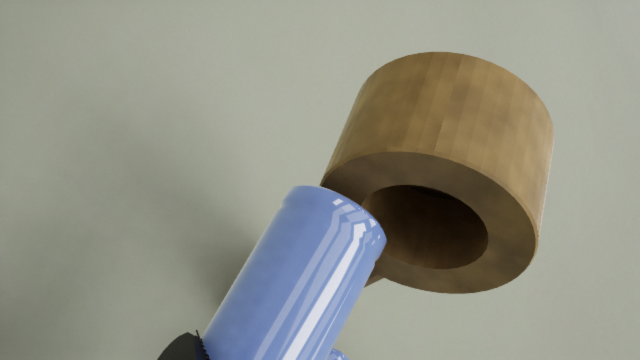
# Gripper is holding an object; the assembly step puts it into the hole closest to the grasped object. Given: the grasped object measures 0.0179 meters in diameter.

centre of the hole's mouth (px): (422, 229)
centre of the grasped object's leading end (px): (339, 213)
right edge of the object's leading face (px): (389, 238)
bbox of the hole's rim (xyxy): [359, 184, 487, 269]
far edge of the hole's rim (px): (407, 263)
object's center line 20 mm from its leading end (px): (279, 321)
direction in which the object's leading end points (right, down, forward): [0.46, -0.81, 0.36]
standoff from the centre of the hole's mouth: 3.6 mm
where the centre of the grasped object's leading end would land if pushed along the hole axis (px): (345, 197)
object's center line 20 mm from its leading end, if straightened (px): (298, 317)
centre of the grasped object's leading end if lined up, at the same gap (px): (417, 246)
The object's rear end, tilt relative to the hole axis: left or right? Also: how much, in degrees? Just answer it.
left, 9°
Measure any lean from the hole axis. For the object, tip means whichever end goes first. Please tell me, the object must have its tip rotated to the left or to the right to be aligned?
To the left.
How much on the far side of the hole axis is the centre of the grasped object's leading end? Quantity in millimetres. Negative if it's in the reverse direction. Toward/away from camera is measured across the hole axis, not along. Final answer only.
-1.7
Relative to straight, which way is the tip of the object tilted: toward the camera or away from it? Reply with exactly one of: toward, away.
toward
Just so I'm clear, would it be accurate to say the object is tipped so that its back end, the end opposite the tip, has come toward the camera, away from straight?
No
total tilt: 18°
